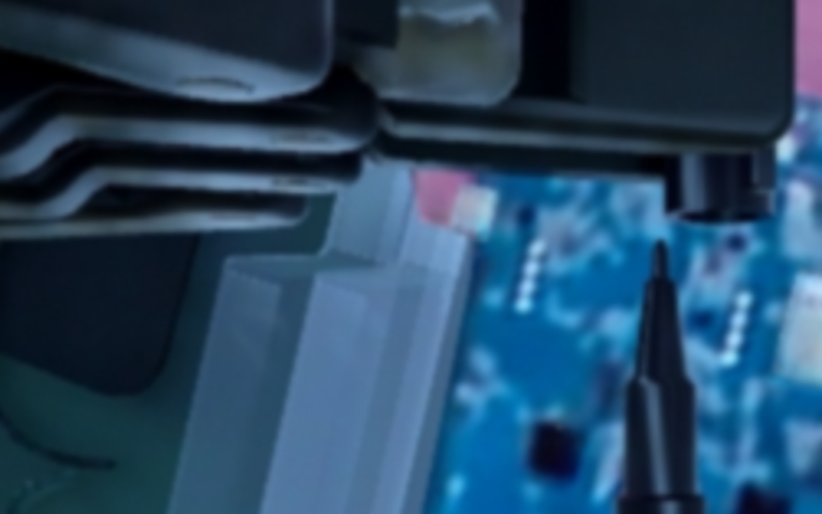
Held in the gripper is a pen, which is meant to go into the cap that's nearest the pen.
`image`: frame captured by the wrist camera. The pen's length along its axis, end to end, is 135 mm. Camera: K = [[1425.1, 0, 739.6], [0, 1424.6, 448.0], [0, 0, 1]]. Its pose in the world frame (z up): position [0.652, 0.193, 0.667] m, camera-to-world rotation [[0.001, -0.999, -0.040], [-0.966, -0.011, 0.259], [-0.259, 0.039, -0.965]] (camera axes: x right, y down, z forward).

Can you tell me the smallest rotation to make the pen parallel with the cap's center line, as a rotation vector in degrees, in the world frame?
[0, 2, 0]

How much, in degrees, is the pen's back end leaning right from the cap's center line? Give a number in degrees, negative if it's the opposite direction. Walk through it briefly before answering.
Leading end at (660, 239)
20 mm back along its center line: (660, 434)
If it were straight, that would be at (658, 434)
The difference has a component of 1.4 px right
At about 9.76 px/mm, that's 1.4 / 9.76 = 0.1 mm
Its back end leans asin(0.1 / 20) = 0° that way
So: 0

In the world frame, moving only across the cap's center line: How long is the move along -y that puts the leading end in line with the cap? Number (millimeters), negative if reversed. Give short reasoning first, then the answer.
Move right ≈ 5.8 mm, along [-0.01, -0.96, -0.29]
Move to the far side ≈ -4.7 mm, along [-0.03, 0.29, -0.96]
y: 5.8 × -0.96 + -4.7 × 0.29 = -6.9 mm
So: 6.9

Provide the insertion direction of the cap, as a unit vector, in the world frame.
[1.00, 0.00, -0.03]

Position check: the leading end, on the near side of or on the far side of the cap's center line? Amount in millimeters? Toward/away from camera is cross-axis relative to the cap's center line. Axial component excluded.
Far side, 4.7 mm

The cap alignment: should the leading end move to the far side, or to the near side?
Near side
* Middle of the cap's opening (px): (718, 215)
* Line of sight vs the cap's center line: 81°
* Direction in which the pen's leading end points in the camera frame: [0.00, -1.00, -0.04]
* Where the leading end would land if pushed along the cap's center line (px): (660, 222)
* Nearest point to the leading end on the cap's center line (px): (718, 233)
